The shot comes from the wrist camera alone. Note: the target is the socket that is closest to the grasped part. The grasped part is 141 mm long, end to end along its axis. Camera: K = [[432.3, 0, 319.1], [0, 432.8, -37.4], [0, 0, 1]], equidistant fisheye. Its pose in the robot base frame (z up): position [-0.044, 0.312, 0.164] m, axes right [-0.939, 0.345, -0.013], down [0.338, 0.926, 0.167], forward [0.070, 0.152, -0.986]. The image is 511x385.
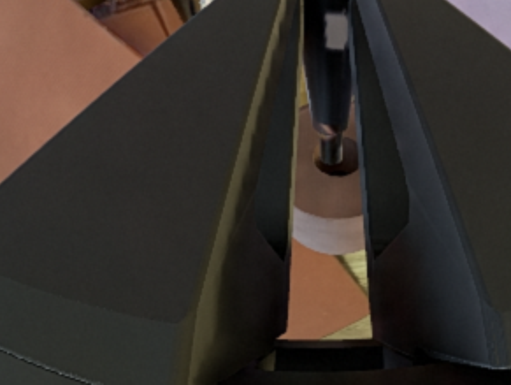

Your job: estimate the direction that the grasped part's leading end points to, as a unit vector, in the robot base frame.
[0.32, 0.94, -0.14]

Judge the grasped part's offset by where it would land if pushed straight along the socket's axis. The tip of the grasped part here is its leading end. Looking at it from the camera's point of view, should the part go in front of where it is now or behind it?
behind

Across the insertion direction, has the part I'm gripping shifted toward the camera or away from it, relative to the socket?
It has shifted toward the camera.

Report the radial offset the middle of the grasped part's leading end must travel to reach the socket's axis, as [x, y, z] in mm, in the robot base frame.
[-2.0, -0.2, -1.8]

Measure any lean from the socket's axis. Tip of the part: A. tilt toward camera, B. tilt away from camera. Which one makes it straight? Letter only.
B

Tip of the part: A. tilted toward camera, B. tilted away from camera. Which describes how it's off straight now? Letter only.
A

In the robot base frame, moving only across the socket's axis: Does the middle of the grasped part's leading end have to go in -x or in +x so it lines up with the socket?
-x

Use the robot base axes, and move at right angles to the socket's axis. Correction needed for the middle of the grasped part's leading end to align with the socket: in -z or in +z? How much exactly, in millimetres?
-z, 1.8 mm

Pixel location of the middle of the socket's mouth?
(338, 155)

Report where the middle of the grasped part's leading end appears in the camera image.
(331, 157)

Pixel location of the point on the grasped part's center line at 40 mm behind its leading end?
(328, 18)

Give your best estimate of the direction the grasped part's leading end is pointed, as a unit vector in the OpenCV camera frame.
[0.03, 0.95, 0.30]

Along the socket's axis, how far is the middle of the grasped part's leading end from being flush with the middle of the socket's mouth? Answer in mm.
2.5 mm

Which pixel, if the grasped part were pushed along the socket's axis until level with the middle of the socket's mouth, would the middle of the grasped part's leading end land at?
(331, 162)
